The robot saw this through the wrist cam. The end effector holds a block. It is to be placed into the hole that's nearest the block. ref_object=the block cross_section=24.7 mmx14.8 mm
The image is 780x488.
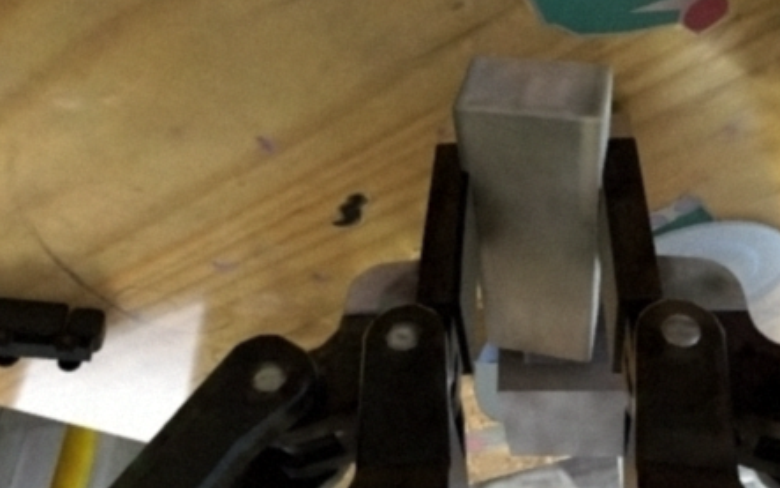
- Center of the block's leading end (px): [543, 328]
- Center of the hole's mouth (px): [575, 333]
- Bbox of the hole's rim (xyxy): [523, 304, 630, 363]
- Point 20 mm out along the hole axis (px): [576, 294]
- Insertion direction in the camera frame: [0.11, 0.59, 0.80]
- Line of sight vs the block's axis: 32°
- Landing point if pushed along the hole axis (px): [544, 335]
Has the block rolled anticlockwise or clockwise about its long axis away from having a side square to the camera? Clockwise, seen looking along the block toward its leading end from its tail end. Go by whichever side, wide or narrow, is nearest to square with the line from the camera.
Clockwise
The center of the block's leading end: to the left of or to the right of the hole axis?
Left
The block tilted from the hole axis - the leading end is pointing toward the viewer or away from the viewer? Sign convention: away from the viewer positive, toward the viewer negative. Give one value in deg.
-6
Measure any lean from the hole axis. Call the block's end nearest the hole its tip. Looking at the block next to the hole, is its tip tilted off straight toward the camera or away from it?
Its tip is tilted off toward the camera.
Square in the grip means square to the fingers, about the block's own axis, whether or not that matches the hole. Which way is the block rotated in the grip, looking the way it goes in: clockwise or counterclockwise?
clockwise
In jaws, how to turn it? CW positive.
-11°
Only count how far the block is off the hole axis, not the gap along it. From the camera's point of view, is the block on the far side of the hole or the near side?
The near side
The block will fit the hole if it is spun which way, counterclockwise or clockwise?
counterclockwise
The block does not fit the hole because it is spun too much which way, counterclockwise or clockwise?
clockwise
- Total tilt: 6°
